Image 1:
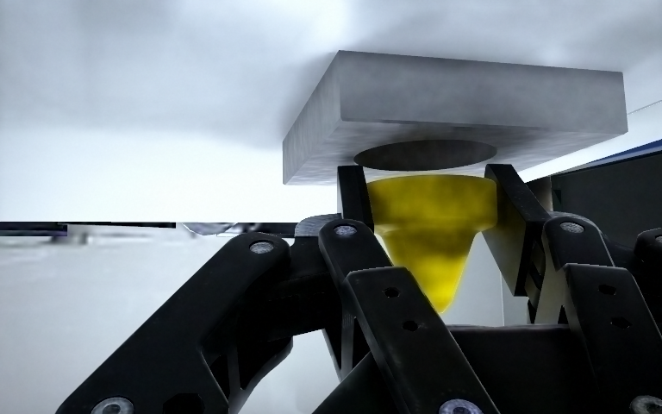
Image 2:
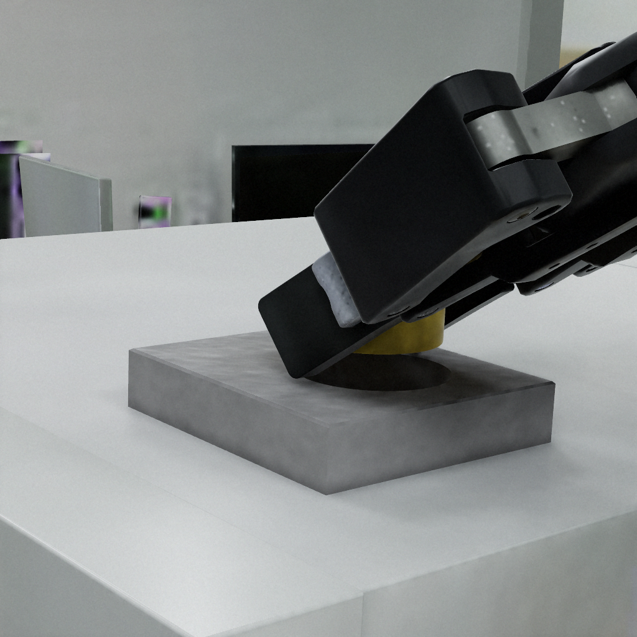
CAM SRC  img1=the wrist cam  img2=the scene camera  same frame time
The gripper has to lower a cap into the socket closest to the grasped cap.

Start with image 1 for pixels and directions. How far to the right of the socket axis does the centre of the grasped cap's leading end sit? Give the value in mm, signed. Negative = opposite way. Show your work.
Leading end at (426, 186), socket at (424, 157)
Gap along the axis ≈ 8.2 mm
Pushed straight in, it lands at (424, 158)
Its miss has a component of 0.7 px to the right
Scale that way ≈ 3.56 px/mm
Offset = 0.7 / 3.56 = 0.2 mm
Answer: 0.2
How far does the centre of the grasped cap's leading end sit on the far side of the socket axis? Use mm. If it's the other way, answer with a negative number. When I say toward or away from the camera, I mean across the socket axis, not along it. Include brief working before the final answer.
Image 1: leading end at (426, 186), socket at (424, 157)
Image 2: leading end at (366, 337), socket at (372, 370)
Let g be the gap along the axis, d the offset away from image 1's camera, and s the offset to the right in image 1
s ≈ 0.2 mm
In image 1 it looks 8.4 mm out along the axis: 0.98 g + 0.21 d = 8.4
In image 2 it looks -1.9 mm across the axis (right is positive): -0.91 d - 0.42 s = -1.9
Solving: g = 8.1 mm, d = 2.0 mm
Answer: 2.0
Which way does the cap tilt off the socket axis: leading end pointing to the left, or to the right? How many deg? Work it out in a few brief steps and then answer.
Leading end at (426, 186)
30 mm back along its center line: (429, 293)
If it were straight, that would be at (431, 293)
The difference has a component of 1.4 px to the left
At about 3.66 px/mm, that's 1.4 / 3.66 = 0.4 mm
Its tail end leans asin(0.4 / 30) = 1° that way, so its leading end points to the right
Answer: right, 1°
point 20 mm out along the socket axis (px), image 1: (427, 227)
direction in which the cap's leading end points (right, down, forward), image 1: [-0.01, -0.99, 0.13]
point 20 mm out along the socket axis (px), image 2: (376, 291)
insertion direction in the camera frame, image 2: [-0.04, 0.98, 0.21]
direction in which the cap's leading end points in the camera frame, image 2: [-0.05, 0.98, 0.20]
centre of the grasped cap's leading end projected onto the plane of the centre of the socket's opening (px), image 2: (365, 368)
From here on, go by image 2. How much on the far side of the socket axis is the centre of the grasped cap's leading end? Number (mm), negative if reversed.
0.7
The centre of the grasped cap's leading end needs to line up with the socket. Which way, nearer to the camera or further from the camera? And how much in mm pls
nearer, 0.7 mm
